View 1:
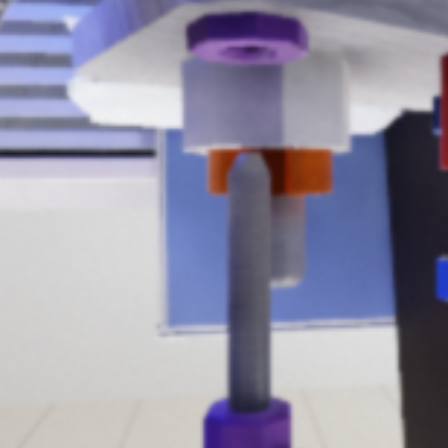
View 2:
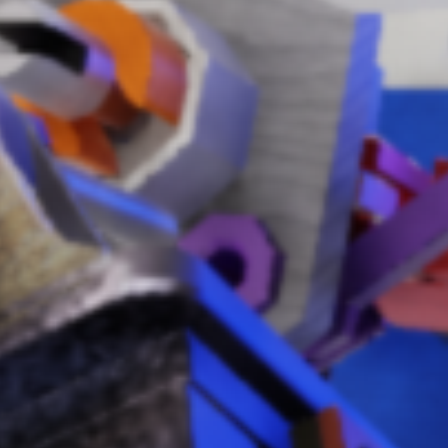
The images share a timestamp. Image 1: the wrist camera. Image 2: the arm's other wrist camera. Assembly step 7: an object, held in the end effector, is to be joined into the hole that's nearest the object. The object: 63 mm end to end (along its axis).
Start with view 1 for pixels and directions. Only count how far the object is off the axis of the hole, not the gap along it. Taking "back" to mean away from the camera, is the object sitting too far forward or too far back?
too far back
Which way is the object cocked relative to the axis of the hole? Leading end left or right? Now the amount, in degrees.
right, 1°
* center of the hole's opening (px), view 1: (248, 53)
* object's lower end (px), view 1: (249, 153)
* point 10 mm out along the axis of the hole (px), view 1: (249, 116)
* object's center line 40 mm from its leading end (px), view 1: (248, 398)
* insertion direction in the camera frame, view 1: [-0.01, -1.00, -0.03]
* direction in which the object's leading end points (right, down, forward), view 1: [0.00, -1.00, 0.00]
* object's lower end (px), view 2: (167, 234)
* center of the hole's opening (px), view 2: (220, 269)
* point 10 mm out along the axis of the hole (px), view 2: (189, 255)
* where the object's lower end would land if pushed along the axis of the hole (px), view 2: (218, 257)
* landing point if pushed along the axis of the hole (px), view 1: (247, 56)
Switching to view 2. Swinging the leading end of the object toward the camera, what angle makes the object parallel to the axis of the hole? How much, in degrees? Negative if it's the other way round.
+1
